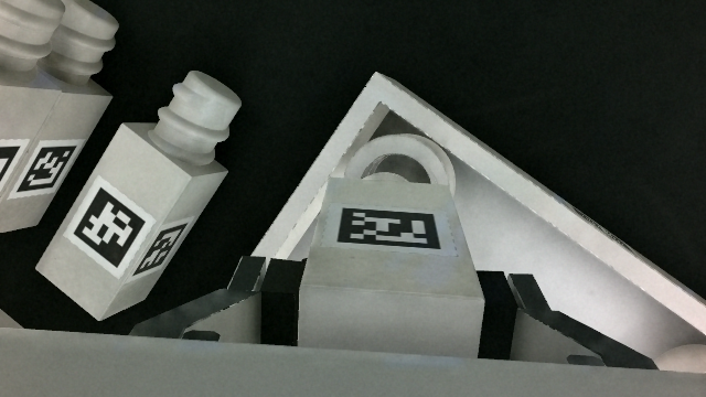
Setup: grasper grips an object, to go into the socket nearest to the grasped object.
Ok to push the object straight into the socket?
Not yet. Tilt the object's tail end 10° left and 12° up in the image, pivoting on its leading end. Shift the object 3.0 mm right and 2.9 mm up in the image. Then guide it straight in.

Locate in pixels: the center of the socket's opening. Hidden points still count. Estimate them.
(397, 192)

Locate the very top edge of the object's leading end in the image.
(384, 170)

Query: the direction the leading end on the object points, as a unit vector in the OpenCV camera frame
[0.04, -0.31, 0.95]

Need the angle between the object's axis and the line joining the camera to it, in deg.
19°

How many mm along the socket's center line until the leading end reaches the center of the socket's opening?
Can't tell exactly from nearly end-on: roughly 0 to 16 mm. A look from the side would settle it.

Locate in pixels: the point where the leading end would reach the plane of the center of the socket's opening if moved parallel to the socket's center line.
(387, 202)
